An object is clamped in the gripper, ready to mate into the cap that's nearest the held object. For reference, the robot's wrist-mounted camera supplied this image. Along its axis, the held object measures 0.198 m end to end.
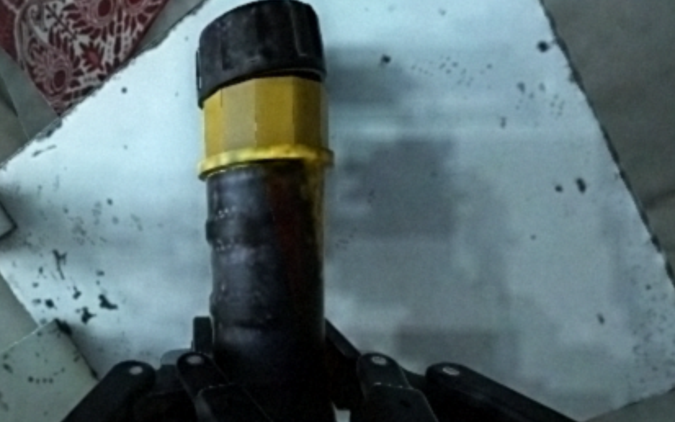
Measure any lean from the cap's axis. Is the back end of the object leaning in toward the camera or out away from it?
toward
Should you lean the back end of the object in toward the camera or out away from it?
away
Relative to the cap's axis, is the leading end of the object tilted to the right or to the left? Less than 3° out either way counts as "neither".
Right
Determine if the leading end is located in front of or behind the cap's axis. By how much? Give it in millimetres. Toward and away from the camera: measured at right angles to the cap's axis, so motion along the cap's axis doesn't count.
Can't tell exactly from this view: probably between 20.0 mm in front and 10.0 mm in front. I'd look again from closer, or from another side.
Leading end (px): (262, 104)
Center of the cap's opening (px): (260, 95)
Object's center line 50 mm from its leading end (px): (265, 237)
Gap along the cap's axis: 7.7 mm
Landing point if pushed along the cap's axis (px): (260, 82)
